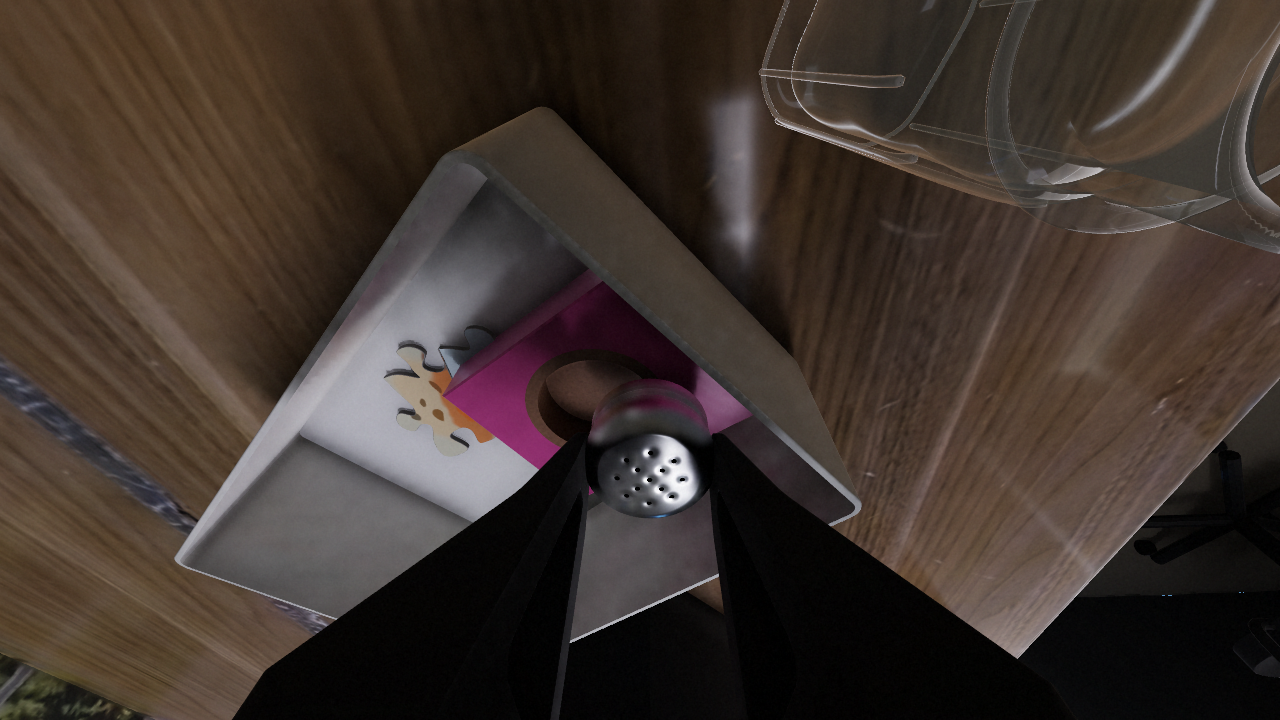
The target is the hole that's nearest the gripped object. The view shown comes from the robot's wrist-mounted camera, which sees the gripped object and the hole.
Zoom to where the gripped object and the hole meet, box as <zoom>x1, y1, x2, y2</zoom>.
<zoom>460, 260, 800, 600</zoom>
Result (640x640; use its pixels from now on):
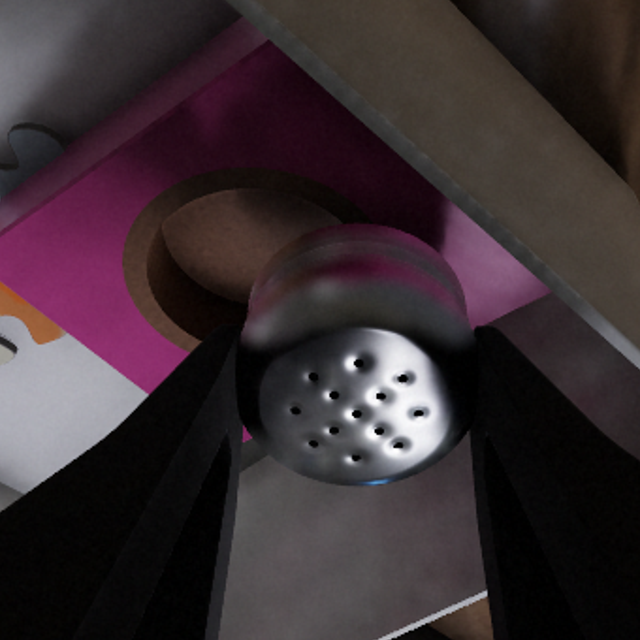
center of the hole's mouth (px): (257, 278)
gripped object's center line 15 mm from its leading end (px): (357, 382)
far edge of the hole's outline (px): (255, 355)
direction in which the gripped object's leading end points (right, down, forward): [0.02, -0.45, 0.89]
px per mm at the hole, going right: 6.0
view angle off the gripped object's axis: 35.8°
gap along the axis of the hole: 0.0115 m
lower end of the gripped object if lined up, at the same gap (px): (250, 328)
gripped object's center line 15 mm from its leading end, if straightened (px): (357, 394)
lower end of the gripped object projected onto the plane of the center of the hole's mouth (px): (357, 268)
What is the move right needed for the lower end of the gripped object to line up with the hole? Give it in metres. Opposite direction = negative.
-0.0163
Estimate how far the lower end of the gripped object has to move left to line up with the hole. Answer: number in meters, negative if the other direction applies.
0.0163
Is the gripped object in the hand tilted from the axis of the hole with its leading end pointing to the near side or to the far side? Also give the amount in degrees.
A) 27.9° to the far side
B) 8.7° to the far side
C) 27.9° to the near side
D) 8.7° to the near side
B
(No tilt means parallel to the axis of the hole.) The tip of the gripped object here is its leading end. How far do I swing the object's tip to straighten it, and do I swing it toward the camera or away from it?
8.7°, toward the camera
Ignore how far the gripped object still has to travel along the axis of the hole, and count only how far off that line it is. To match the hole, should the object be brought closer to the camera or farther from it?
Farther
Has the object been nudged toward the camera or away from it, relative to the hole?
Toward it
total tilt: 8.7°
